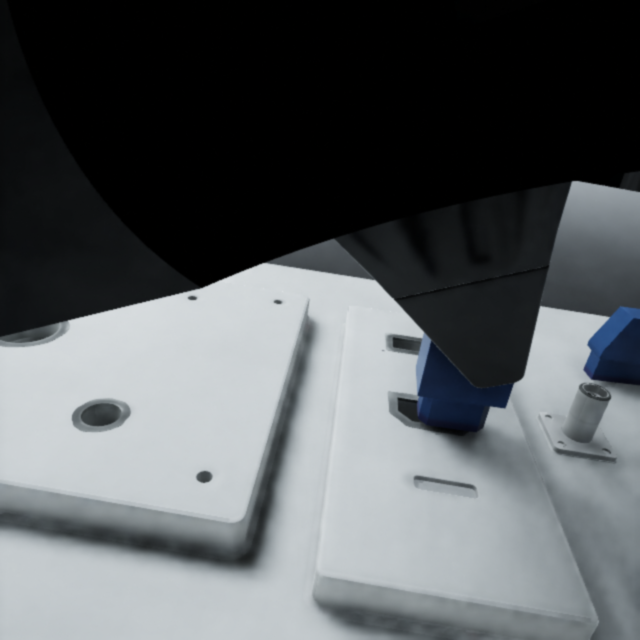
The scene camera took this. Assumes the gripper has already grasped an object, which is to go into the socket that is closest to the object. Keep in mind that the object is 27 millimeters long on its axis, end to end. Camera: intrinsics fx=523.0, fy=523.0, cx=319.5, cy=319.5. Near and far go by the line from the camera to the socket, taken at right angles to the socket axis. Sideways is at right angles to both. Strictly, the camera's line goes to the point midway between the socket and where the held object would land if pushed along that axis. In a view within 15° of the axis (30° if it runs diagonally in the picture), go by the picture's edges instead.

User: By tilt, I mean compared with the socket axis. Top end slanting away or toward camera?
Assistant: toward
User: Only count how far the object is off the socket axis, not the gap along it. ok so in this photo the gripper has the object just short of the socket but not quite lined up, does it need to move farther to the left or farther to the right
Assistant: farther to the left
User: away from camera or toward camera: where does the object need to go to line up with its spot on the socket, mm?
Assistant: away from camera, 2.1 mm
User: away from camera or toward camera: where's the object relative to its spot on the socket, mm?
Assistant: toward camera, 2.1 mm
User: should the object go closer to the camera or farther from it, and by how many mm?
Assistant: farther from the camera, 2.1 mm
